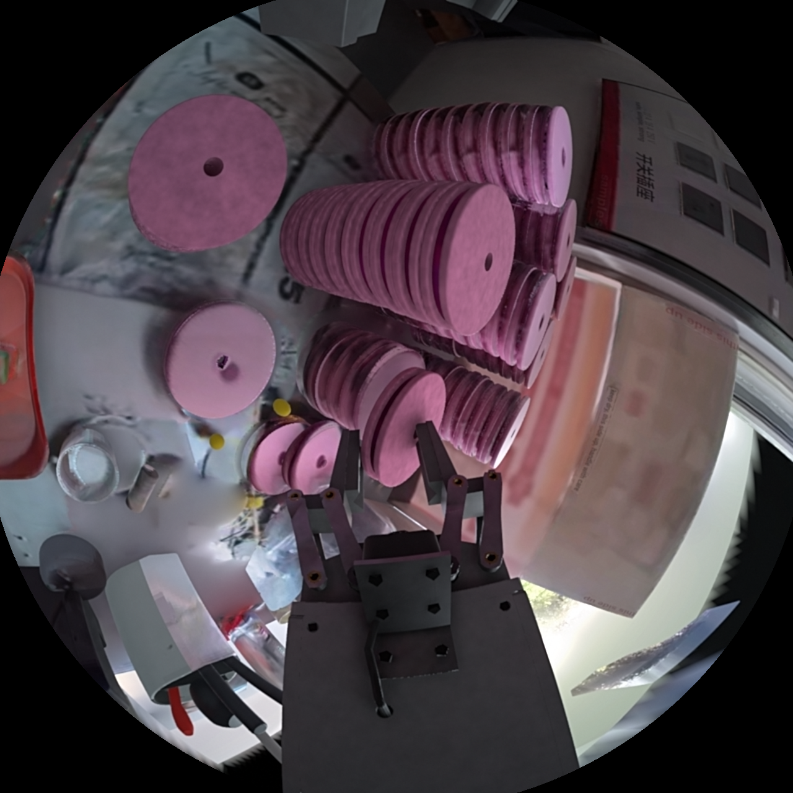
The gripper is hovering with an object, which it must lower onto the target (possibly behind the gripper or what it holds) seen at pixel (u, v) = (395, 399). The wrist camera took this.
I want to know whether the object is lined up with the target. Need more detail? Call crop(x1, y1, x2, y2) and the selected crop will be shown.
crop(250, 320, 460, 530)
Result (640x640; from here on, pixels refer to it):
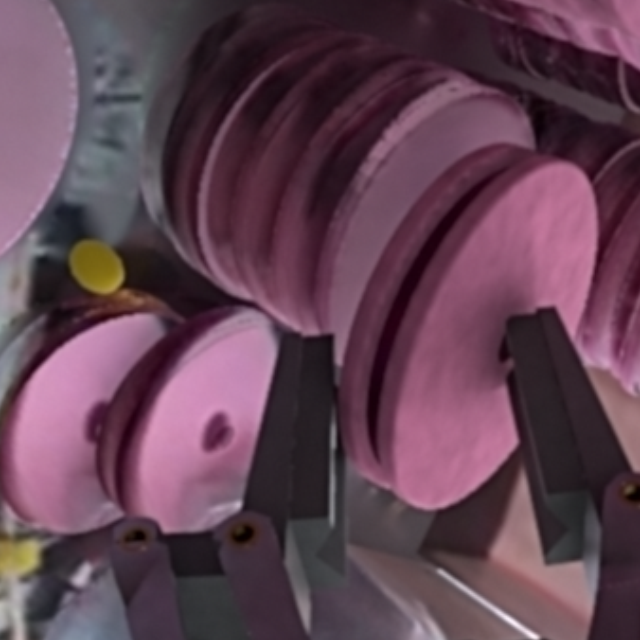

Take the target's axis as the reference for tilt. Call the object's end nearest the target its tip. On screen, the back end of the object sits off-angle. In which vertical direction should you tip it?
Down

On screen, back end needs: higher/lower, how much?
Lower, 6°

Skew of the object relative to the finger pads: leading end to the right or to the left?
Left

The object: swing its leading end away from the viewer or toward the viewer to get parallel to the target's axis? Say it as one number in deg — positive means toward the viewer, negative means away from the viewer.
-1

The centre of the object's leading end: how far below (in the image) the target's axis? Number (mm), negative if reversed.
+15.3

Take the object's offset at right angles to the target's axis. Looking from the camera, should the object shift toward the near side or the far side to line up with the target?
Far side

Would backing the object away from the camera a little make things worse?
No
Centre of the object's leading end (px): (455, 317)
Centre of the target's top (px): (443, 242)
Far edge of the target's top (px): (501, 279)
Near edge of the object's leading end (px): (367, 274)
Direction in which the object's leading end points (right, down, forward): [-0.82, -0.33, 0.47]
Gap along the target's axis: 24.8 mm
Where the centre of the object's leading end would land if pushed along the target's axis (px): (380, 272)
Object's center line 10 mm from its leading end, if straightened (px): (487, 336)
